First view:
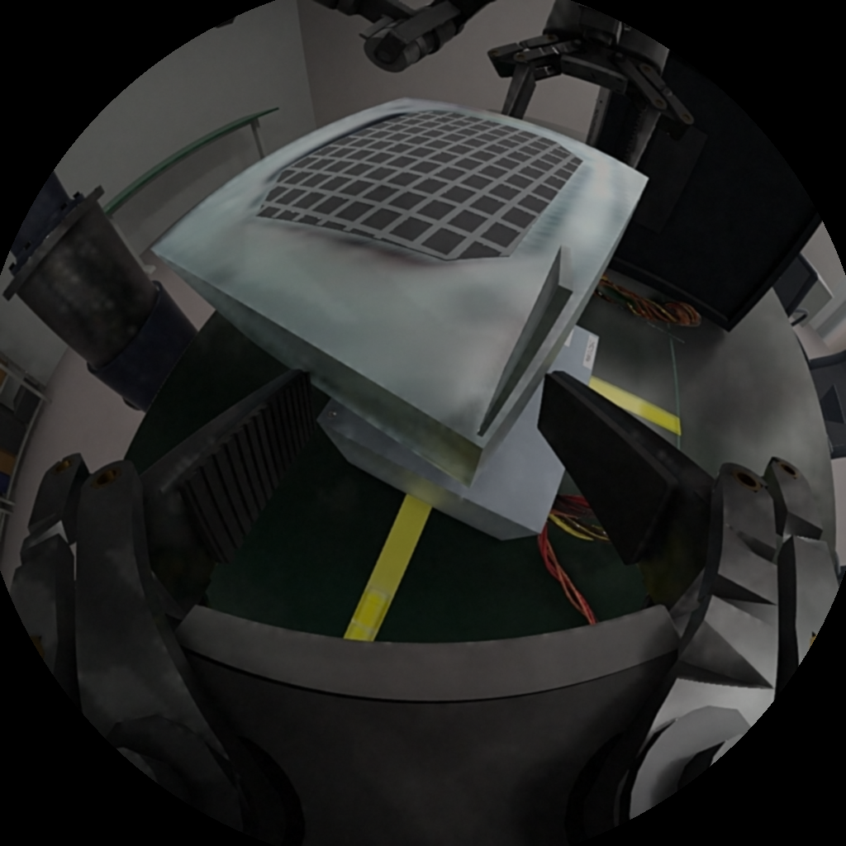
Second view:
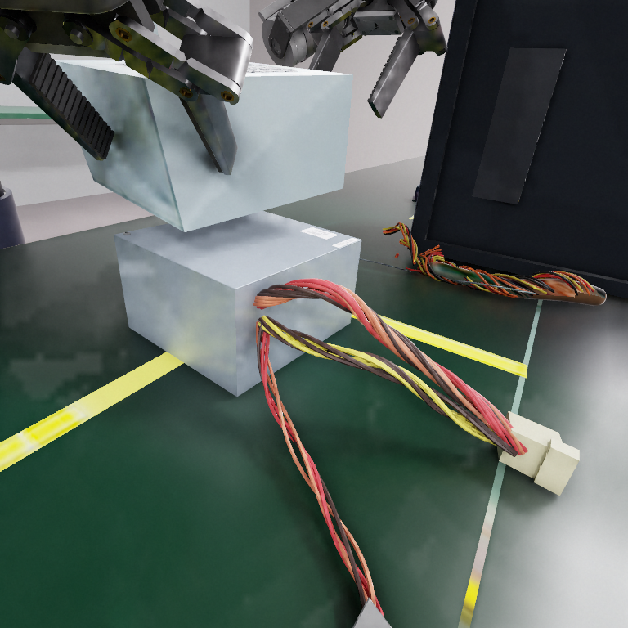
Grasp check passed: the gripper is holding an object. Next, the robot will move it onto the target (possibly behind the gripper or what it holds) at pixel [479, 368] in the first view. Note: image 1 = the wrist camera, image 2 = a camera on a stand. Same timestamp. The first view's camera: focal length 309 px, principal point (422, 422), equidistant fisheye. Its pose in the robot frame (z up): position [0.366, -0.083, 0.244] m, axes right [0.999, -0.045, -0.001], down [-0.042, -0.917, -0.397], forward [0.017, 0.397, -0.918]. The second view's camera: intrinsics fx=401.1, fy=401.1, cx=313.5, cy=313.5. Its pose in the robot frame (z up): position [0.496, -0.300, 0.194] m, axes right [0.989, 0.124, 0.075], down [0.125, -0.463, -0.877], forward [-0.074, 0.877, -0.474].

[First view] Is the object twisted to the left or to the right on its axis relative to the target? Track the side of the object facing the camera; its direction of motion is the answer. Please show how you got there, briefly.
Across its bottom, its midline runs from (336, 255) to (549, 364)
Matched to the target, that would run from (328, 263) to (554, 352)
So it's rolled about 6° to the left
Answer: Left
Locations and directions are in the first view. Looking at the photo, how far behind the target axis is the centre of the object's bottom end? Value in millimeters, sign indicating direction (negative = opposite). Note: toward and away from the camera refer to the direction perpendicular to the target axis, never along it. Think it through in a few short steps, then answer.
The first view: bottom at (431, 297), target at (479, 368)
The second view: bottom at (220, 184), target at (244, 236)
Let g be the gap along the axis, d the offset away from the first view's camera, and s the offset to the right in the first view
s ≈ -33.5 mm
In the first view it looks 31.8 mm out along the axis: 0.57 g + 0.81 d + 0.13 s = 31.8
In the second view it looks 44.1 mm out along the axis: 0.95 g + 0.27 d - 0.14 s = 44.1
Solving: g = 36.0 mm, d = 19.3 mm
Answer: 19.3
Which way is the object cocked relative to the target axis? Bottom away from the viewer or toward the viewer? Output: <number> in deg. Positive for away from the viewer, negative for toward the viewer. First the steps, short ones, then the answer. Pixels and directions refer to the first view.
Bottom at (431, 297)
50 mm back along its center line: (432, 226)
If it were straight, that would be at (433, 220)
The difference has a component of 6.0 px toward the viewer
At about 1.09 px/mm, that's 6.0 / 1.09 = 5.5 mm
Its rear end leans asin(5.5 / 50) = 6° that way, so its bottom points away from the viewer
Answer: 6
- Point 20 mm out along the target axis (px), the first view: (485, 349)
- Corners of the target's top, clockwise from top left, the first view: (432, 266), (599, 336), (541, 535), (314, 420)
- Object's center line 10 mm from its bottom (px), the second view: (218, 172)
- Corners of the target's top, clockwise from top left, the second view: (112, 234), (250, 206), (362, 239), (235, 289)
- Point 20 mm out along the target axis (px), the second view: (244, 213)
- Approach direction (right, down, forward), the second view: [-0.08, 0.88, 0.47]
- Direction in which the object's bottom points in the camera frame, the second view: [-0.05, 0.82, 0.57]
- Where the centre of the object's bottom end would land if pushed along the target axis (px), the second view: (221, 224)
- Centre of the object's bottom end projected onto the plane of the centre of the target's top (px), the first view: (430, 337)
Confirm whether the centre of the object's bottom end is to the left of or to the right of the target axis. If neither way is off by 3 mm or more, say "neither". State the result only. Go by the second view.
Left
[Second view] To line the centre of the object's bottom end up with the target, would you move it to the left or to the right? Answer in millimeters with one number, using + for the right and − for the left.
19.6
